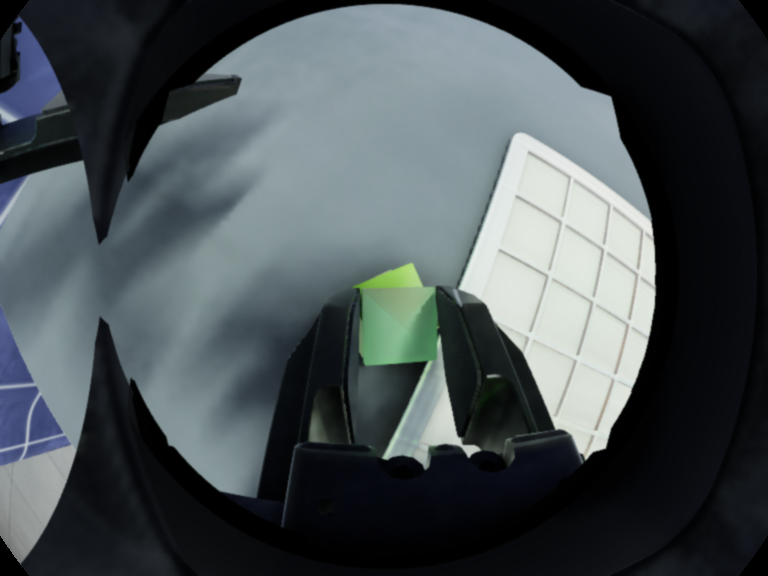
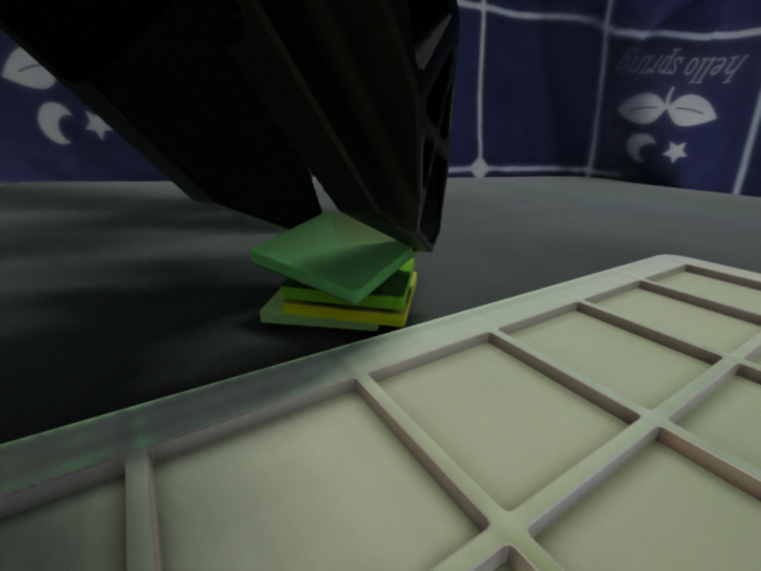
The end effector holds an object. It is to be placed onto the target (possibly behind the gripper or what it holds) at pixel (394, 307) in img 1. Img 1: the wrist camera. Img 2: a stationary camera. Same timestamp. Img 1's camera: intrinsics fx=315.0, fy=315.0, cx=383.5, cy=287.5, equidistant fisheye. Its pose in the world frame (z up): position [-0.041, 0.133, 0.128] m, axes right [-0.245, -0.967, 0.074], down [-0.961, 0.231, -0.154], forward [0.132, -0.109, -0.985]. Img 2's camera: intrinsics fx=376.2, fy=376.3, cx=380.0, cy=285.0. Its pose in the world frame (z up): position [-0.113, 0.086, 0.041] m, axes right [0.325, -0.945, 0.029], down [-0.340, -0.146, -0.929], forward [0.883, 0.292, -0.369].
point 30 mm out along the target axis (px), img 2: (355, 134)
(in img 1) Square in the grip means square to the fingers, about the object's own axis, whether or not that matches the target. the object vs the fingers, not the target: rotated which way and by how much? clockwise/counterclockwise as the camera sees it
counterclockwise, 2°
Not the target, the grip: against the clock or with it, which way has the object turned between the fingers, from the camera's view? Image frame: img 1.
against
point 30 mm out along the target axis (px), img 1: (406, 297)
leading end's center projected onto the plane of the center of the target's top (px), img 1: (397, 325)
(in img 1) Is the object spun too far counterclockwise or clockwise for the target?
Clockwise
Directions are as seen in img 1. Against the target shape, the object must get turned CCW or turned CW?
CCW
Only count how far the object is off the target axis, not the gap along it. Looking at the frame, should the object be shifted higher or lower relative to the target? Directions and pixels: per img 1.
Higher
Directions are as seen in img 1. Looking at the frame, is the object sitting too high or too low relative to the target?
Too low
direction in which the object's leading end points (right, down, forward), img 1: [-0.20, 0.00, 0.98]
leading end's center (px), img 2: (340, 256)
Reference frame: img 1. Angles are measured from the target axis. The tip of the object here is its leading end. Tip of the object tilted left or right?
Left
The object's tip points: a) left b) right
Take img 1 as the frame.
a
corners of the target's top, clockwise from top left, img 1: (347, 288), (412, 261), (440, 325), (375, 354)
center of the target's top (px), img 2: (354, 269)
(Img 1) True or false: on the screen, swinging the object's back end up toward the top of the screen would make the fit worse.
False
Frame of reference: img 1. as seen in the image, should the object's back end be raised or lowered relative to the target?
it should be raised.
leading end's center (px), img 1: (399, 324)
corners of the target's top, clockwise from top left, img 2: (278, 284), (319, 250), (415, 257), (404, 296)
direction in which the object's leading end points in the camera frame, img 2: [-0.05, 0.84, 0.54]
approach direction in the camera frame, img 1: [-0.07, 0.15, 0.99]
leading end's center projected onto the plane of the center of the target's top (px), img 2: (340, 278)
